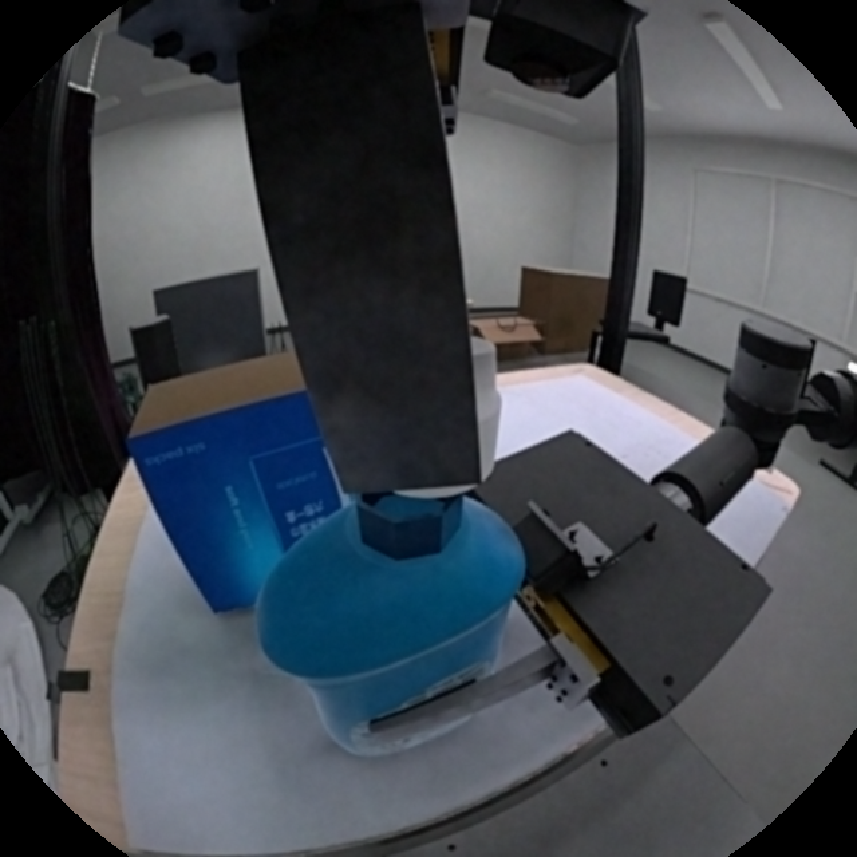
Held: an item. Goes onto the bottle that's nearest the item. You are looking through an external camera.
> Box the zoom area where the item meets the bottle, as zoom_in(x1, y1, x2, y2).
zoom_in(290, 330, 580, 620)
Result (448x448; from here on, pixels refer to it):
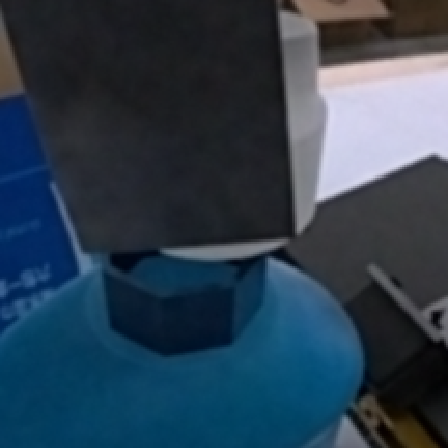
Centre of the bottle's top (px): [180, 236]
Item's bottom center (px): [213, 193]
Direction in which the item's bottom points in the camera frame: [0.01, 0.87, 0.49]
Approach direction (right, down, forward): [-0.01, 0.87, 0.49]

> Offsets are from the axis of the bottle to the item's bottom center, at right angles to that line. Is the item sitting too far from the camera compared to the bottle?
Yes

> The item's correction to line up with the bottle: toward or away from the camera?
Toward
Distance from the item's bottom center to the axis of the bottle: 7.5 mm
